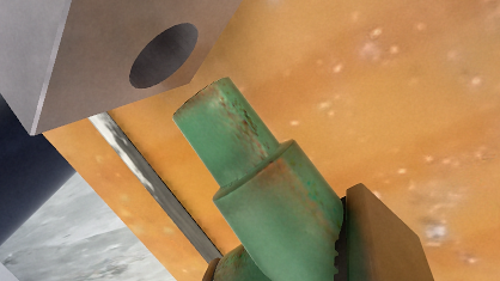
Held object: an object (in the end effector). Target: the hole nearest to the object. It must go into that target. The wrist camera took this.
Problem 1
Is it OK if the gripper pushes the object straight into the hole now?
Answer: No. Tilt the object's rear end 6° right and 6° toward the camera, pivoting on its leading end. Move the object 0.66 cm toward the camera. Then slide it straight in.
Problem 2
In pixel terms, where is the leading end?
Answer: [200, 97]
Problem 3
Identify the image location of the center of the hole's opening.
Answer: [165, 57]
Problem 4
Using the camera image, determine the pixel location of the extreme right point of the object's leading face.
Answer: [229, 76]
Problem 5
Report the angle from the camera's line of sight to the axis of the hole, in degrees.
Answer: 64°
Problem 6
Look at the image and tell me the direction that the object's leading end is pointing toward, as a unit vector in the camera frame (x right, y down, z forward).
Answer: [-0.59, -0.79, 0.16]
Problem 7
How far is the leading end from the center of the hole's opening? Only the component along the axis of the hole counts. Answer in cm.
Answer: 1.32 cm
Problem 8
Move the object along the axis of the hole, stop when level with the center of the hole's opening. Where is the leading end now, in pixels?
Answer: [171, 66]
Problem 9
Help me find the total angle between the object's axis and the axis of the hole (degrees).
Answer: 9°
